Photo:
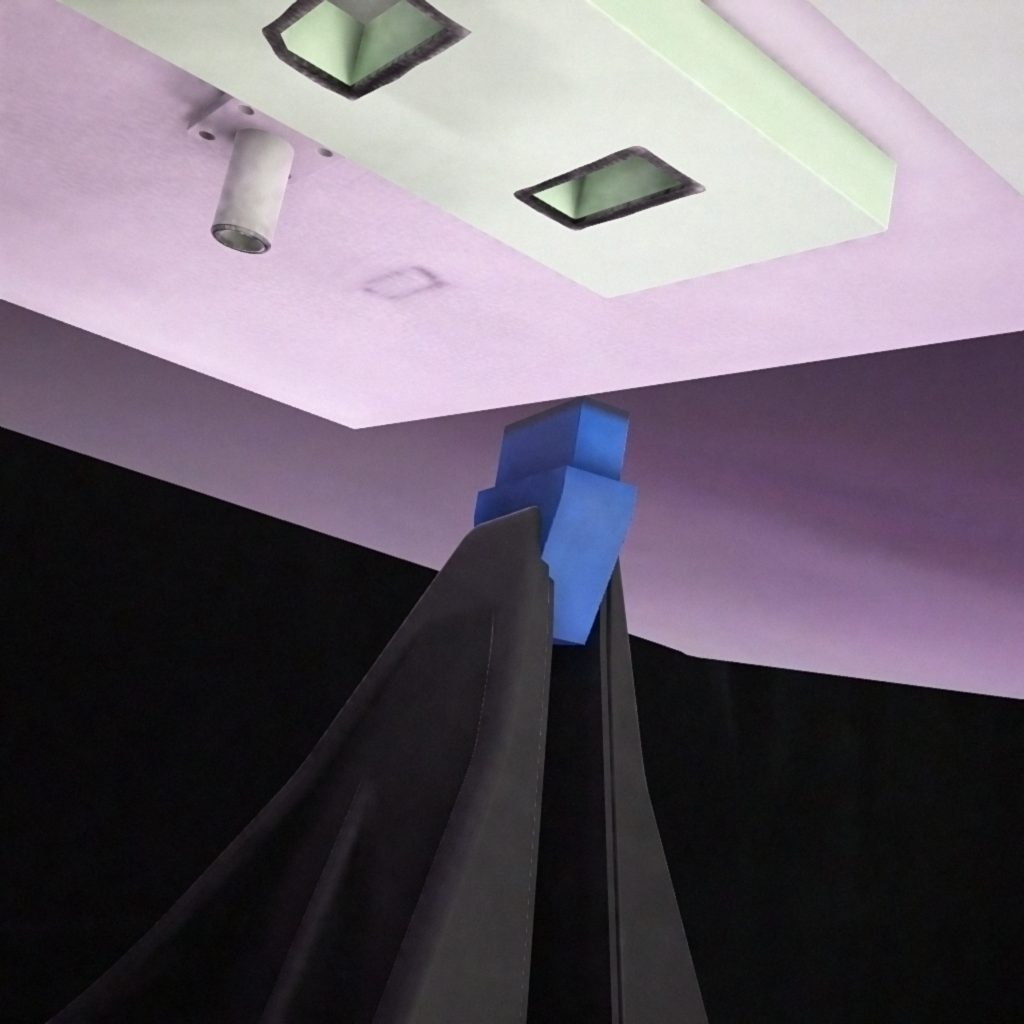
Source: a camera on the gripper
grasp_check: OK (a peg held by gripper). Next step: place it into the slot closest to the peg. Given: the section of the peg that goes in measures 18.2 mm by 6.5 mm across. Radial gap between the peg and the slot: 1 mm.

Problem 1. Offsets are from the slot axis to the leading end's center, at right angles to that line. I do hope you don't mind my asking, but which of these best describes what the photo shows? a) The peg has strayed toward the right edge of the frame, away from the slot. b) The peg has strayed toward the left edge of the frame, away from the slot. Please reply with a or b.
a

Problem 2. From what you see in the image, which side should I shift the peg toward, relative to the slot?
The left

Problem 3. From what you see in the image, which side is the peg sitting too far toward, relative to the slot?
The right

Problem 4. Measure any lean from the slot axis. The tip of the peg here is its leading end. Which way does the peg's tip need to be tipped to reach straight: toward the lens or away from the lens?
Toward the lens, by 2°.

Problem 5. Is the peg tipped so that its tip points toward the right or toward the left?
Its tip points toward the left.

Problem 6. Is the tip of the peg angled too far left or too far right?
Too far left

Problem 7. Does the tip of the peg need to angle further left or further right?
Further right
